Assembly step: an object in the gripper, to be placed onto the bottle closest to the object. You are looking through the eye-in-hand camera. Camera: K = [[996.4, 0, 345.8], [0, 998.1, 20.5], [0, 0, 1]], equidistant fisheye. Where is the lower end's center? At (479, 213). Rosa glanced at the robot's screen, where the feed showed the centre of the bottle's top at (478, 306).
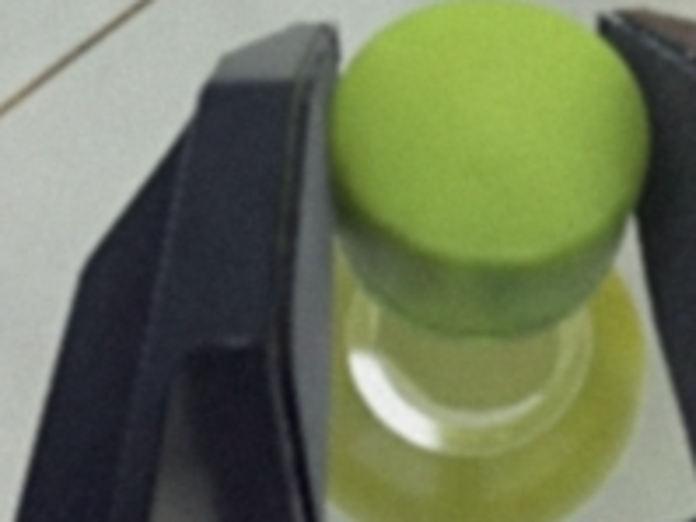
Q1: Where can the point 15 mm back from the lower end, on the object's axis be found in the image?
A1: (487, 134)
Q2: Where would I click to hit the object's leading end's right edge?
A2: (619, 207)
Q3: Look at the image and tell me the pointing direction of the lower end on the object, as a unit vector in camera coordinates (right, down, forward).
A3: [0.06, 0.63, 0.77]
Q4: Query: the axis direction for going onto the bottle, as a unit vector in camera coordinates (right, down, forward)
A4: [0.07, 0.48, 0.87]
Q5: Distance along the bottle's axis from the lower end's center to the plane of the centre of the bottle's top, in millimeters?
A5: Hard to tell when looking along the axis: roughly 9 to 21 mm. A side view would settle it.
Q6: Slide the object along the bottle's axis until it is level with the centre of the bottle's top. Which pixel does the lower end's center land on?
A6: (472, 247)
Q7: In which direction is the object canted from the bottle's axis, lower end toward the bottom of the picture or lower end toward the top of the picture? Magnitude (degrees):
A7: down, 10.6 deg
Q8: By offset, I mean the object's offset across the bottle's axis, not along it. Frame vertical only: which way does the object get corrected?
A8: Toward the bottom
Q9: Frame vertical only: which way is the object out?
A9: Toward the top
